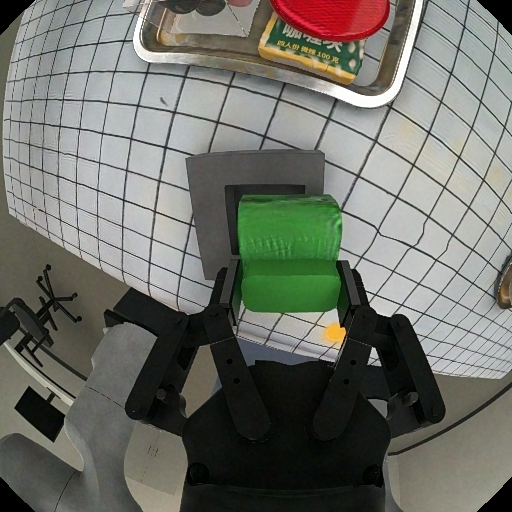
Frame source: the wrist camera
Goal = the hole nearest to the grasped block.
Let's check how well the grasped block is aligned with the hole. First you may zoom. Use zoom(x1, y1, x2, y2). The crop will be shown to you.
zoom(180, 70, 410, 300)
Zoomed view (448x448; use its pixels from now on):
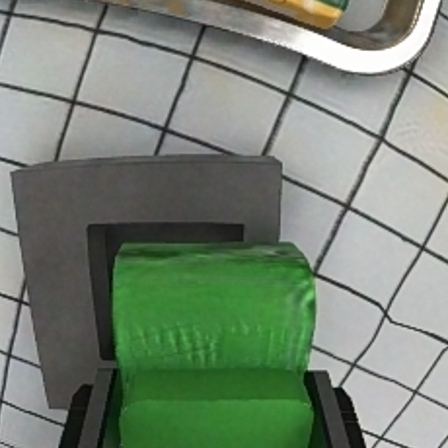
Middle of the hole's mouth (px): (167, 297)
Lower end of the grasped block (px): (207, 319)
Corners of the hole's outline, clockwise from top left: (84, 224), (247, 223), (241, 365), (99, 360)
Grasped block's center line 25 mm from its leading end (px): (210, 349)
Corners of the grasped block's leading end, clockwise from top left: (120, 242), (294, 241), (281, 387), (131, 388)
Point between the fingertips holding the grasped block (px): (212, 393)
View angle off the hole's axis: 23°
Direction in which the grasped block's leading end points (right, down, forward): [0.08, -0.49, 0.87]
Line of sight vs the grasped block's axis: 24°
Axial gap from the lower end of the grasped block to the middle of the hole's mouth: 23.3 mm
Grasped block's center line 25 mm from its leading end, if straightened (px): (205, 350)
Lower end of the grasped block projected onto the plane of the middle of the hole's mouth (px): (209, 297)

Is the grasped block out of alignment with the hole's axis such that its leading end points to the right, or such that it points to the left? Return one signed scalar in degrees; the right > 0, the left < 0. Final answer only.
-4

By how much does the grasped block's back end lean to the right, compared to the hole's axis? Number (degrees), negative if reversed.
4

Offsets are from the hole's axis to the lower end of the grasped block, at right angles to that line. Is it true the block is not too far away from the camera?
Yes

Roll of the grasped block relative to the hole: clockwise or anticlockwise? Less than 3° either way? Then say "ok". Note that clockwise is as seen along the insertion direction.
ok

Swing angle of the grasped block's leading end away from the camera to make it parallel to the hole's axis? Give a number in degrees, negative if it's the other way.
-2
